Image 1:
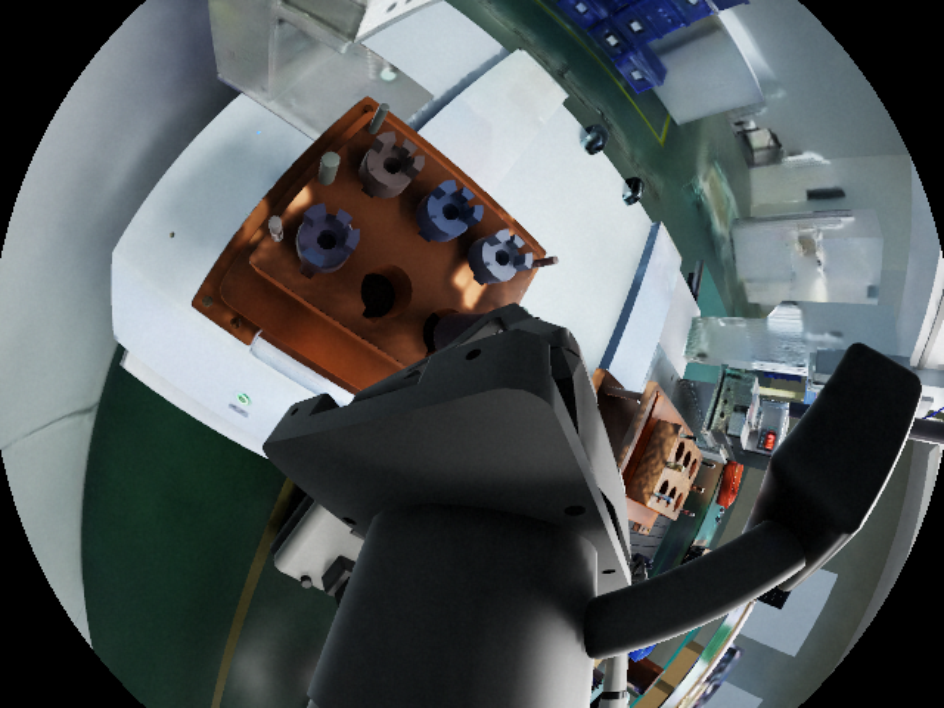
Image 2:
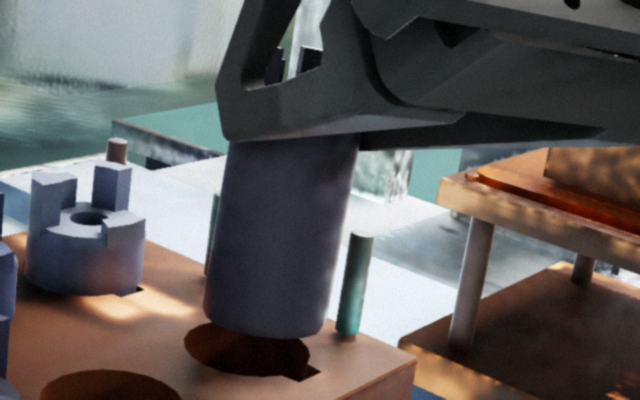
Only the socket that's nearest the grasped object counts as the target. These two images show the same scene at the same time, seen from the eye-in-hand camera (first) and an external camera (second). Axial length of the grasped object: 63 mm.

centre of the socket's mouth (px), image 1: [445, 336]
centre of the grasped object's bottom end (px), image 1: [454, 337]
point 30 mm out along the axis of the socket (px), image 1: [470, 339]
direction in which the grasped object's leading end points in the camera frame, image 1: [-0.59, -0.11, 0.80]
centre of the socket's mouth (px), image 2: [255, 350]
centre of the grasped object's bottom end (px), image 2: [261, 319]
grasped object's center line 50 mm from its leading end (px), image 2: [299, 106]
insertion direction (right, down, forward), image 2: [-0.14, 0.94, 0.30]
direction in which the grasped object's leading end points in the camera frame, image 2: [-0.18, 0.97, 0.18]
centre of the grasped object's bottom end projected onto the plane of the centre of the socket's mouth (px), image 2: [257, 345]
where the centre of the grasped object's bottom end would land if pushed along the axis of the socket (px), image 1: [449, 337]

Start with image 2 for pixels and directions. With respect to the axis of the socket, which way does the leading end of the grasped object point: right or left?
left

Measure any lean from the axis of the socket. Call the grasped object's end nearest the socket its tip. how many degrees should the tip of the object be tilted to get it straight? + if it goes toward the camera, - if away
-7°

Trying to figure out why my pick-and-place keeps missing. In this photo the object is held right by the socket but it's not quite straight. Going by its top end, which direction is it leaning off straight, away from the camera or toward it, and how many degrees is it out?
Away from the camera, 7°

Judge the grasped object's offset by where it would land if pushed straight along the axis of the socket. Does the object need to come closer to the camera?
Yes.

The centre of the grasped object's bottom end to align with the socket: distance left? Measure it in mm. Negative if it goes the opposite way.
0
